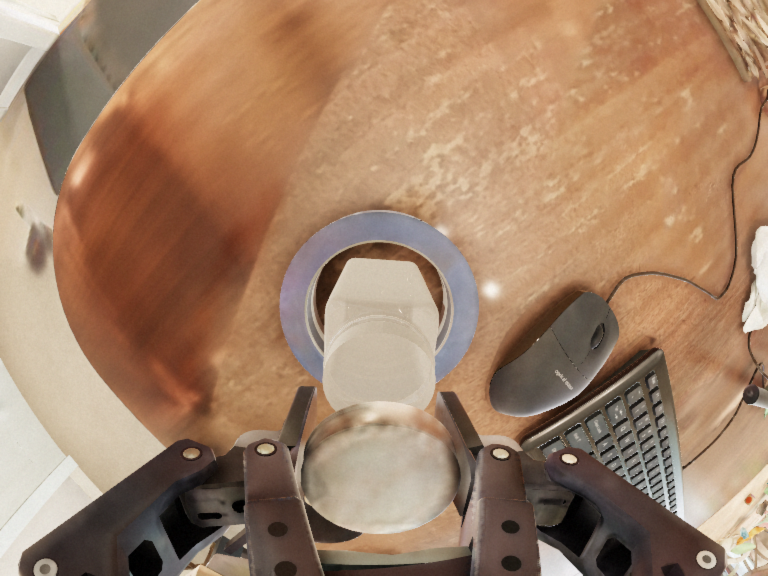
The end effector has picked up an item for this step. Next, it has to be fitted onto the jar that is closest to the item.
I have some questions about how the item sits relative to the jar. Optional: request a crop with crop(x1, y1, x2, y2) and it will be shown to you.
crop(260, 300, 530, 570)
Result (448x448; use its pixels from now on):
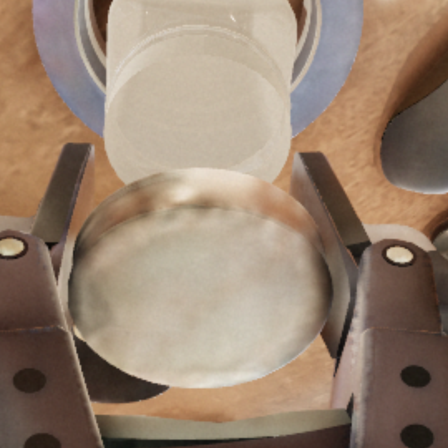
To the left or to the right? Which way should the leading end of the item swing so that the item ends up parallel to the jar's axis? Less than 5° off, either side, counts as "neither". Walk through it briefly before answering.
Leading end at [199, 272]
10 mm back along its center line: [199, 310]
If it were straight, that would be at [199, 312]
The difference has a component of 0.4 px to the right
At about 6.09 px/mm, that's 0.4 / 6.09 = 0.1 mm
Its back end leans asin(0.1 / 10) = 1° that way, so its leading end points to the left
Answer: neither
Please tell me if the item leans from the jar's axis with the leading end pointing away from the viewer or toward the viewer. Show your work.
If it were straight, the item would be seen about 45° from end-on
It's seen about 41° from end-on
Its back end leans 45 - 41 = 4° toward the viewer, so its leading end points away from the viewer
Answer: Away
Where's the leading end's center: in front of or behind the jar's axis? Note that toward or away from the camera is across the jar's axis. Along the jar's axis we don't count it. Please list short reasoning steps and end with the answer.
Leading end at [199, 272], jar at [197, 141]
Gap along the axis ≈ 18.9 mm
Pushed straight on, it lands at [199, 209]
Its miss has a component of 67.4 px away from the viewer
Scale that way ≈ 4.05 px/mm
Offset = 67.4 / 4.05 = 16.6 mm
Answer: Behind
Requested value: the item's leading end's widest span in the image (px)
251 px
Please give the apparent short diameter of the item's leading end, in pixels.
185 px
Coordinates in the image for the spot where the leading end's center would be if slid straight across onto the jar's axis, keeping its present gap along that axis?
[196, 201]
